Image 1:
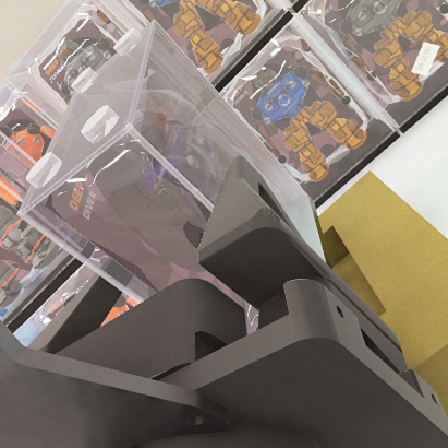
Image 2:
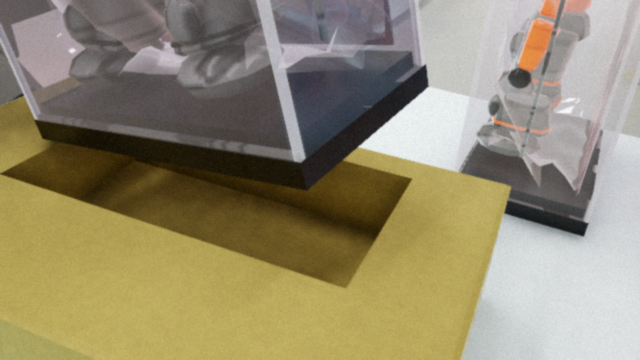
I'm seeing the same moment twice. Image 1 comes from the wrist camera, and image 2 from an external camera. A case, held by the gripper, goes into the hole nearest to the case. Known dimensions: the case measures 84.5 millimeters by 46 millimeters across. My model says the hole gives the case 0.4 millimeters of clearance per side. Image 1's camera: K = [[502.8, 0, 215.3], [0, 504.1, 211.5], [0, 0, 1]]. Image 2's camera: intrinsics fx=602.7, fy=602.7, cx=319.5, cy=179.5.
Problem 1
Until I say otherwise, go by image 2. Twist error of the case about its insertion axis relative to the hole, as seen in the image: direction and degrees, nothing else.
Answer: clockwise 12°

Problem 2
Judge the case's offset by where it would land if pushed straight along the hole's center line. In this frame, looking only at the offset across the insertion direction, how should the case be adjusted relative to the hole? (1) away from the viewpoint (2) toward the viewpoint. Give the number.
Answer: 2

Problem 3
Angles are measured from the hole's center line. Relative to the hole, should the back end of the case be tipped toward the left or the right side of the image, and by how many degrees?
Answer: Toward the right side, 15 degrees

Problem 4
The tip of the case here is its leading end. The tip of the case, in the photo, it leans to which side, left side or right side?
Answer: right

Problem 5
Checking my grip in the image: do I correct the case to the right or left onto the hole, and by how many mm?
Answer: Left, 2.2 mm

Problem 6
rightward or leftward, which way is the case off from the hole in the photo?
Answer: rightward

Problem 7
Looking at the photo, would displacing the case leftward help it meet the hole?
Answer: Yes

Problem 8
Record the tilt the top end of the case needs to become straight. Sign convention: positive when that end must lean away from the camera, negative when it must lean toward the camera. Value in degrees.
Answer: -4°
